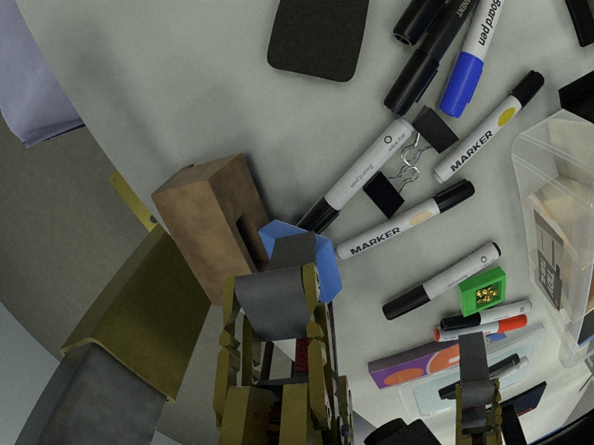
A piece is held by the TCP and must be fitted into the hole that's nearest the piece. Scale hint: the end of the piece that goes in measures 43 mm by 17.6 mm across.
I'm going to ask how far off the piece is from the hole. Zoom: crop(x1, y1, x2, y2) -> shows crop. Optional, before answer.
crop(170, 120, 350, 300)
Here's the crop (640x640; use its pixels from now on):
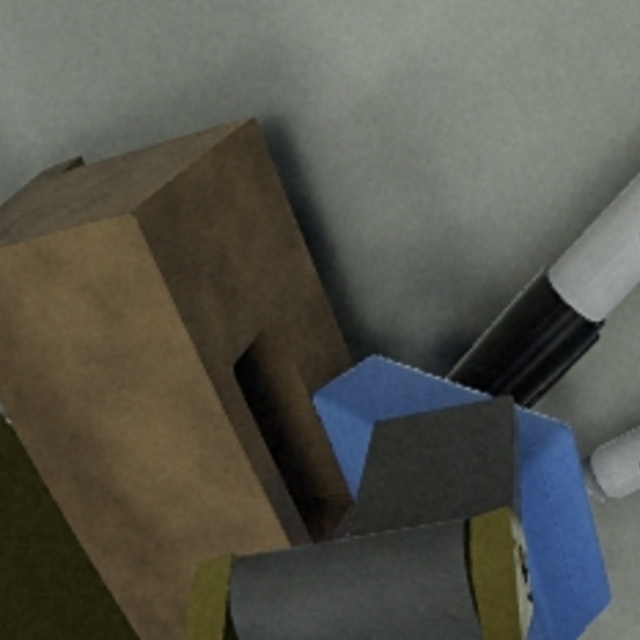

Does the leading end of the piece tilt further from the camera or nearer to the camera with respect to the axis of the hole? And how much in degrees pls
24° further

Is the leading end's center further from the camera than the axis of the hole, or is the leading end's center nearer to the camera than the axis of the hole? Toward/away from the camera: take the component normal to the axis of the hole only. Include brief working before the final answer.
Leading end at (372, 457), hole at (296, 438)
Gap along the axis ≈ 6.5 mm
Pushed straight in, it lands at (345, 459)
Its miss has a component of 46.5 px further from the camera
Scale that way ≈ 2.58 px/mm
Offset = 46.5 / 2.58 = 18.0 mm
=> Further

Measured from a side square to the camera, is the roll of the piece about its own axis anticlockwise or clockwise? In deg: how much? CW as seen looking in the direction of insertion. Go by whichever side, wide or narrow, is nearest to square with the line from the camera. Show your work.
Across its leading end, its midline runs from (342, 480) to (402, 435)
Square to the camera, that would run from (355, 494) to (390, 420)
So it's rolled about 35° clockwise
=> 35° clockwise

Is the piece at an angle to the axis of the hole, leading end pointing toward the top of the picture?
Yes

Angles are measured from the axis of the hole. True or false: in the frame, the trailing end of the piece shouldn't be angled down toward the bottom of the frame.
True

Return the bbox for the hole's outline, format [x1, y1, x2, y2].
[229, 315, 354, 557]

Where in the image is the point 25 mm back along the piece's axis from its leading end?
(453, 496)

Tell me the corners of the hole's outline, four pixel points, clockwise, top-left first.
(274, 315), (354, 497), (319, 557), (229, 368)

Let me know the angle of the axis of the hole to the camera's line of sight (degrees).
58

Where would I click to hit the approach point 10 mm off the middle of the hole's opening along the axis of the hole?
(341, 434)

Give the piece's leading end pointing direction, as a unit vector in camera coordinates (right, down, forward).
[-0.66, -0.23, 0.71]

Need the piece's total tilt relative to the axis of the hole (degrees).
30
